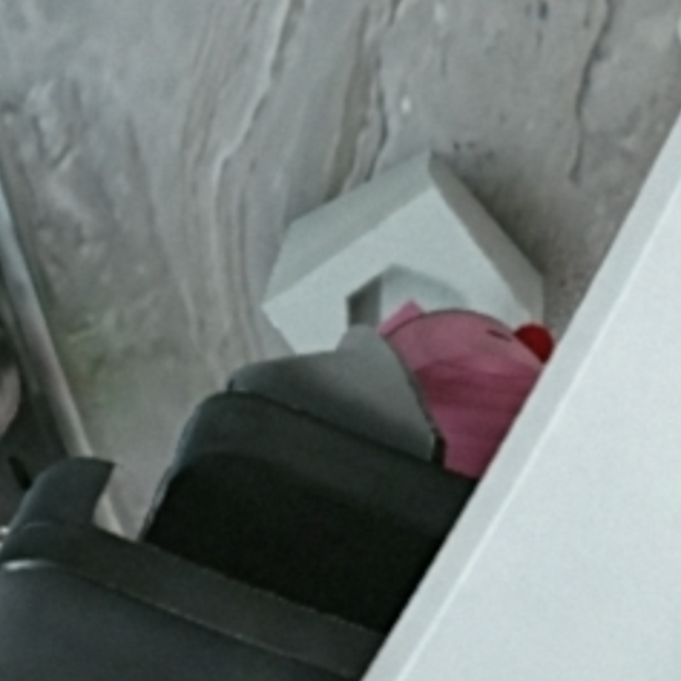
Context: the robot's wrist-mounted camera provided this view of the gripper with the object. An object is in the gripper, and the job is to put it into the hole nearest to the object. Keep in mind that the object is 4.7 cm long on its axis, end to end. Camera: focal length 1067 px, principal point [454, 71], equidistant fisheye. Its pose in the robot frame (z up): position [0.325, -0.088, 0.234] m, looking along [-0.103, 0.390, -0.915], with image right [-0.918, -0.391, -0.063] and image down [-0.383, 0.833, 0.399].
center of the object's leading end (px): [439, 372]
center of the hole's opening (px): [413, 337]
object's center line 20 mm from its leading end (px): [452, 406]
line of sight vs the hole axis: 16.5°
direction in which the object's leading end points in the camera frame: [-0.13, -0.02, 0.99]
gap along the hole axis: 3.55 cm
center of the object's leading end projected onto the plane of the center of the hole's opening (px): [425, 323]
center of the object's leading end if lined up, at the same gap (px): [424, 389]

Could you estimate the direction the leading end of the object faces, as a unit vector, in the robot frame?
[0.02, 0.42, -0.91]

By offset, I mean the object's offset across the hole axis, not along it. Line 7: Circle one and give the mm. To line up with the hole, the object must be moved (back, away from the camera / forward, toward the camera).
Back, away from the camera, 2.6 mm

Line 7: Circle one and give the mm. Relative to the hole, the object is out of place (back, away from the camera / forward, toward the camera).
Forward, toward the camera, 2.6 mm

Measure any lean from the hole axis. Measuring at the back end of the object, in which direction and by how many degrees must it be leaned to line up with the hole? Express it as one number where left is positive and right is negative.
+1.7°

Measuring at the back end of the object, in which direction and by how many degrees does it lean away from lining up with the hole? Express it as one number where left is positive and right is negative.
-1.7°

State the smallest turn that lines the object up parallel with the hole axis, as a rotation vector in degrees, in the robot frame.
[-1, 1, 0]

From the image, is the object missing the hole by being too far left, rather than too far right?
No

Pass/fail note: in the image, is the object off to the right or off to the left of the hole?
Off to the right

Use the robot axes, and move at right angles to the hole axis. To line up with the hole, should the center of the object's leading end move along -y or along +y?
+y
